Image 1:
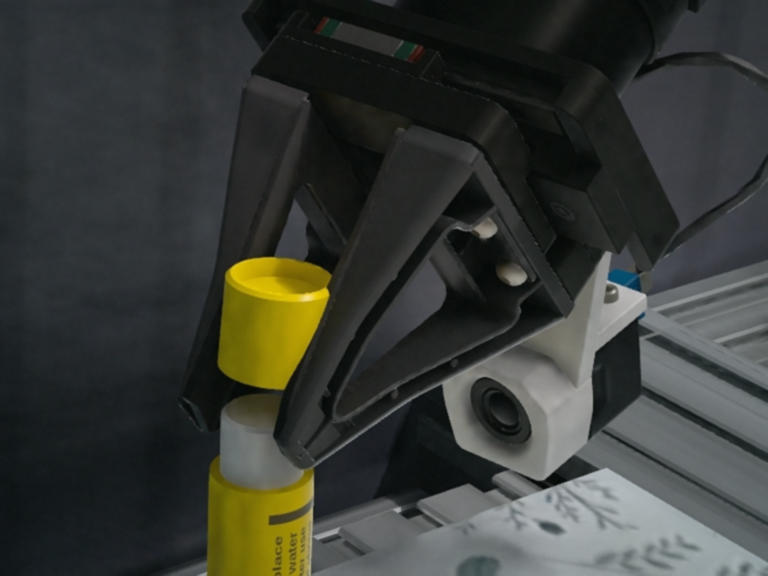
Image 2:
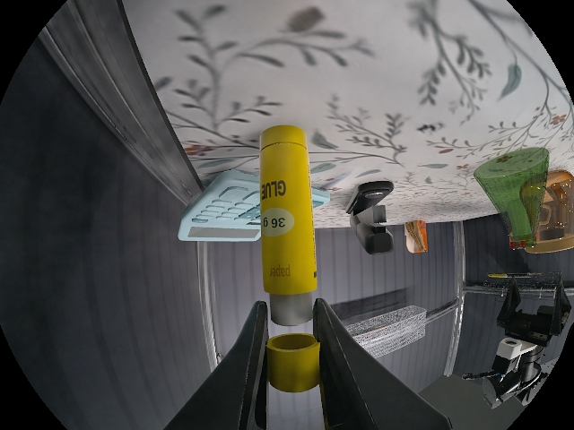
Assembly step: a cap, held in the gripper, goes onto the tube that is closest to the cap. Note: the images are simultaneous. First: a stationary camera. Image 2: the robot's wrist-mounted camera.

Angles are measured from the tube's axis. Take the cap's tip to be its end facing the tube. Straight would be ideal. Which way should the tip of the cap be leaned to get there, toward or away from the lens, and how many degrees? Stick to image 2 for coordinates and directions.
Toward the lens, 4°

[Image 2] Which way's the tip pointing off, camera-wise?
Away from the camera.

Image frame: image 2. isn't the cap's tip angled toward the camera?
no

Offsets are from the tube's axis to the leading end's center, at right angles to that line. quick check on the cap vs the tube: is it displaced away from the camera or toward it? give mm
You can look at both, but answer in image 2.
toward the camera, 3.0 mm

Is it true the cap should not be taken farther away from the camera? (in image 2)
No
